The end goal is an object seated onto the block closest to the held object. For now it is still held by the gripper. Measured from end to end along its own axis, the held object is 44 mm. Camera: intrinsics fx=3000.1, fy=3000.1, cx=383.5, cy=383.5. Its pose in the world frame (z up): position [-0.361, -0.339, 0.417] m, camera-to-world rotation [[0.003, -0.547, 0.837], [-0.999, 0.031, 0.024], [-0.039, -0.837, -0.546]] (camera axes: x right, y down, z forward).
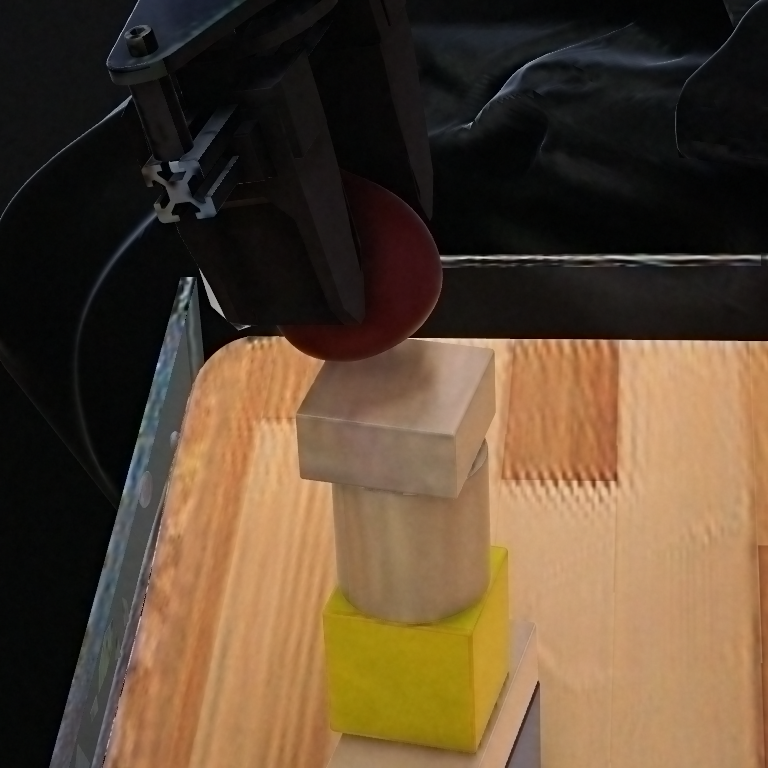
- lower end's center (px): (378, 330)
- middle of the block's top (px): (396, 379)
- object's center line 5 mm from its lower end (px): (367, 307)
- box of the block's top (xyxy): [293, 327, 496, 434]
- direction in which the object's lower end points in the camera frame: [0.41, 0.82, 0.40]
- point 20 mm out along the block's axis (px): (392, 285)
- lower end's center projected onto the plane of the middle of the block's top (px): (380, 374)
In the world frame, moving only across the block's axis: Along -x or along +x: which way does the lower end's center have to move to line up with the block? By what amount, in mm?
-x, 1.8 mm
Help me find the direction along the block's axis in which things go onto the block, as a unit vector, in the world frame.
[0.00, 0.00, -1.00]
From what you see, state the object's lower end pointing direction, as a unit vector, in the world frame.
[-0.11, -0.37, -0.92]
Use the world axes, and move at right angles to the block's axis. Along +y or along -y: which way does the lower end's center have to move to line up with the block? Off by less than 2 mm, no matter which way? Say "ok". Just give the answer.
-y
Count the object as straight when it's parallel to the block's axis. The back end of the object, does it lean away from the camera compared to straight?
Yes
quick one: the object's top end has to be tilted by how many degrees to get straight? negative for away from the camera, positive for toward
+8°
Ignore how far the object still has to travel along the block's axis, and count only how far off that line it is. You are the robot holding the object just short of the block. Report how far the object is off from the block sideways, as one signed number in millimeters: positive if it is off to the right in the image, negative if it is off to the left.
-2.9 mm
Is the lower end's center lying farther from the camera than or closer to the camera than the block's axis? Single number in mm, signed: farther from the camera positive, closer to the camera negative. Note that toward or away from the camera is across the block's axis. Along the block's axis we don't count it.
1.9
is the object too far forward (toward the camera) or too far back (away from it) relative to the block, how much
too far back, 1.9 mm
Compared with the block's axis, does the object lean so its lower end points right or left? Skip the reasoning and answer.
right
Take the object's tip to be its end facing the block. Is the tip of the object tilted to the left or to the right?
The tip is tilted to the right.
